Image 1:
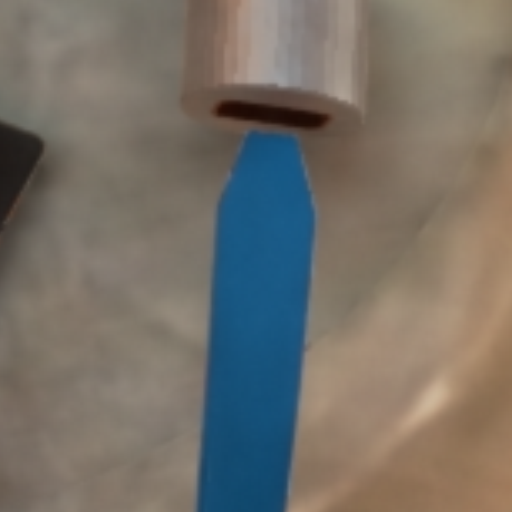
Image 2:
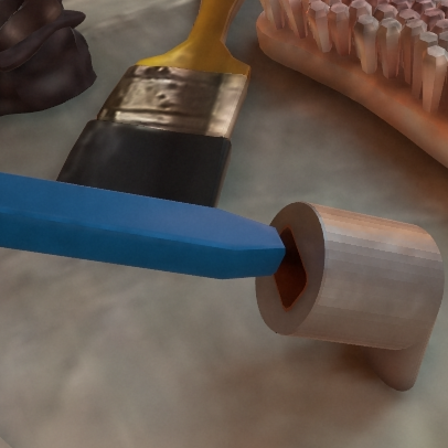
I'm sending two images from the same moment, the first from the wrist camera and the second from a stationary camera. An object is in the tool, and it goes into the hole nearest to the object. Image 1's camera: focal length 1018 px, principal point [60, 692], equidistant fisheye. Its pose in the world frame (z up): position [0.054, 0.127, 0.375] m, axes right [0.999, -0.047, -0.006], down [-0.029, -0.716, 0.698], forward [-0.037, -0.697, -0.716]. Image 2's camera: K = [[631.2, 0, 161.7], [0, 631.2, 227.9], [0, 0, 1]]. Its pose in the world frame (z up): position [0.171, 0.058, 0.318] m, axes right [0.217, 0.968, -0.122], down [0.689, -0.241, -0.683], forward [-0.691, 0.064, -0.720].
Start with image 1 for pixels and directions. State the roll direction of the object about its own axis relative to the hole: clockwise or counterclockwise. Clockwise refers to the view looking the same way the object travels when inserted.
counterclockwise

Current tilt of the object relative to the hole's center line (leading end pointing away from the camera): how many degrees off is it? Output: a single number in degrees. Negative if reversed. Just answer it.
-1

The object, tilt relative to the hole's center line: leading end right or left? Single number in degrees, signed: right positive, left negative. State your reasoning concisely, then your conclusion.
Leading end at [271, 135]
50 mm back along its center line: [247, 439]
If it were straight, that would be at [248, 440]
The difference has a component of 0.6 px left
At about 6.25 px/mm, that's 0.6 / 6.25 = 0.1 mm
Its back end leans asin(0.1 / 50) = 0° that way
Answer: 0

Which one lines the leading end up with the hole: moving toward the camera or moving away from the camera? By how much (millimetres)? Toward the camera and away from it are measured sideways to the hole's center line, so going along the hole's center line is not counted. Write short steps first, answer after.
Image 1: leading end at [271, 135], hole at [271, 115]
Image 2: leading end at [274, 251], hole at [286, 267]
Let g be the gap along the axis, d the offset away from image 1's camera, and s the offset to the right in image 1
s ≈ 0.1 mm
In image 1 it looks 3.5 mm out along the axis: 0.96 g + 0.28 d = 3.5
In image 2 it looks -2.9 mm across the axis (down is positive): 0.84 d + 0.54 s = -2.9
Solving: g = 4.7 mm, d = -3.5 mm
Answer: away, 3.5 mm
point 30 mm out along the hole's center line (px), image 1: [260, 290]
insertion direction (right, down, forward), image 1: [0.07, -0.95, -0.30]
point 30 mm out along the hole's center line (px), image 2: [161, 245]
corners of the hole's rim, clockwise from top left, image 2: [288, 222], [309, 282], [285, 312], [267, 253]
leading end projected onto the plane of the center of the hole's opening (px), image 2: [293, 255]
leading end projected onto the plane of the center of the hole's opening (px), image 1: [272, 109]
